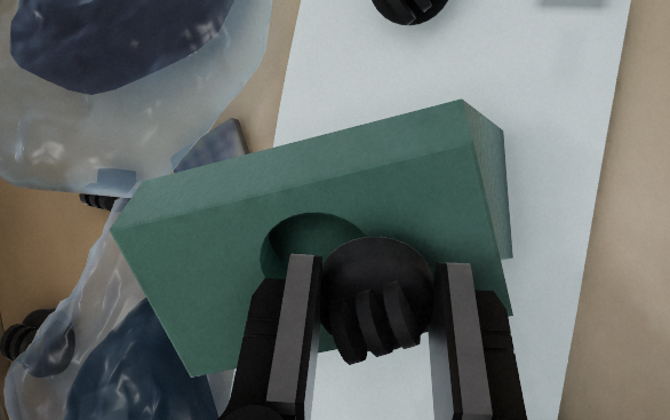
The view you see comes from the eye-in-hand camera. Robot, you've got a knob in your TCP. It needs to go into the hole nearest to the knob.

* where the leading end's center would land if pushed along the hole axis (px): (375, 273)
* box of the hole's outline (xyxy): [260, 212, 375, 308]
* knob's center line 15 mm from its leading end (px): (375, 326)
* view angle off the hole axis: 36°
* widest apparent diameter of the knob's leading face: 115 px
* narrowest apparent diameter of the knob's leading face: 92 px
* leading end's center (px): (375, 283)
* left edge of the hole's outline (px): (259, 257)
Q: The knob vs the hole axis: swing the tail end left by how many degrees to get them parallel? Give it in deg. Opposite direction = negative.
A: 1
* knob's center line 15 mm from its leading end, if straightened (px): (374, 326)
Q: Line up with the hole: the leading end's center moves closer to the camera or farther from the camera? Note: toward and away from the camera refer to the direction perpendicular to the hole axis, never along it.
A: closer
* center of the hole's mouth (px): (317, 262)
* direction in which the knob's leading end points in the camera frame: [0.05, -0.50, 0.87]
